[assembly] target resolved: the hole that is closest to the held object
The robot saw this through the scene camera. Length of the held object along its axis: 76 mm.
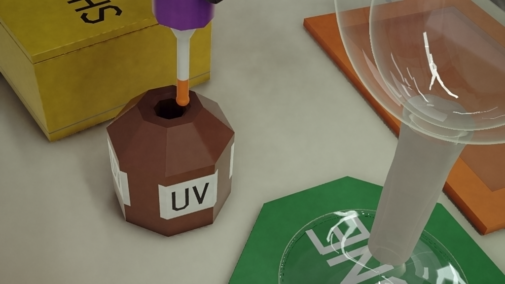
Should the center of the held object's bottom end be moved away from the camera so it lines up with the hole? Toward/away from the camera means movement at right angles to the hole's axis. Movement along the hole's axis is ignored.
Yes
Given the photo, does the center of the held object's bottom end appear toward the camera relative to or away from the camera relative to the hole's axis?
Toward
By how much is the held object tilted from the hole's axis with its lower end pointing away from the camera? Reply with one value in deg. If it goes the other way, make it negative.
-1.2
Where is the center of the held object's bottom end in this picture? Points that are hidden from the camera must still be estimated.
(182, 104)
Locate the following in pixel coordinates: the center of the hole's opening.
(169, 105)
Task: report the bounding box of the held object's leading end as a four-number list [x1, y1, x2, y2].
[176, 100, 188, 108]
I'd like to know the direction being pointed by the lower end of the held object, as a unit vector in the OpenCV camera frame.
[-0.09, 0.73, 0.67]
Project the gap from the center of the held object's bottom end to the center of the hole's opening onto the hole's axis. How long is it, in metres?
0.003 m
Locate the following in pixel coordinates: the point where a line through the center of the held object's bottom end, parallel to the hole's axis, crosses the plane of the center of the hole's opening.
(182, 110)
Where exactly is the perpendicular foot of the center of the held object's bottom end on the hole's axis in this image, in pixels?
(169, 99)
